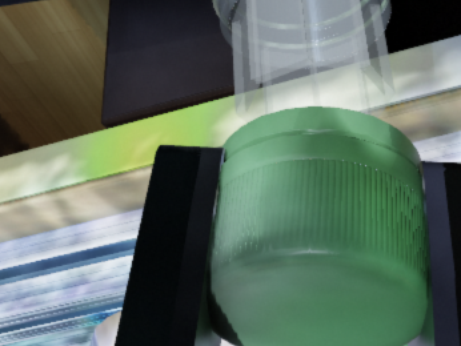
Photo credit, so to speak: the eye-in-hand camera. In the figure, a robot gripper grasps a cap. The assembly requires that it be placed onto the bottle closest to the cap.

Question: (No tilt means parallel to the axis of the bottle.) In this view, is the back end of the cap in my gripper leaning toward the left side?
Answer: Yes
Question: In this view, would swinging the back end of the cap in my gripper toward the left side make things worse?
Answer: Yes
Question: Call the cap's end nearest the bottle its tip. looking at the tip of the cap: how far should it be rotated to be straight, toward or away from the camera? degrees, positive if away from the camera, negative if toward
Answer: -9°
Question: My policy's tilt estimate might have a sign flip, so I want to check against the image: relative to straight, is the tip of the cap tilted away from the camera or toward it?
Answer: The tip is tilted away from the camera.
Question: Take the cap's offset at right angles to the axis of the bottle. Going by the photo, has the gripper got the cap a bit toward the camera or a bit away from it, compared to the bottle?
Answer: A bit toward the camera, 1 mm.
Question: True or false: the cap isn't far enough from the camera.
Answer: True
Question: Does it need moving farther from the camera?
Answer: Yes.
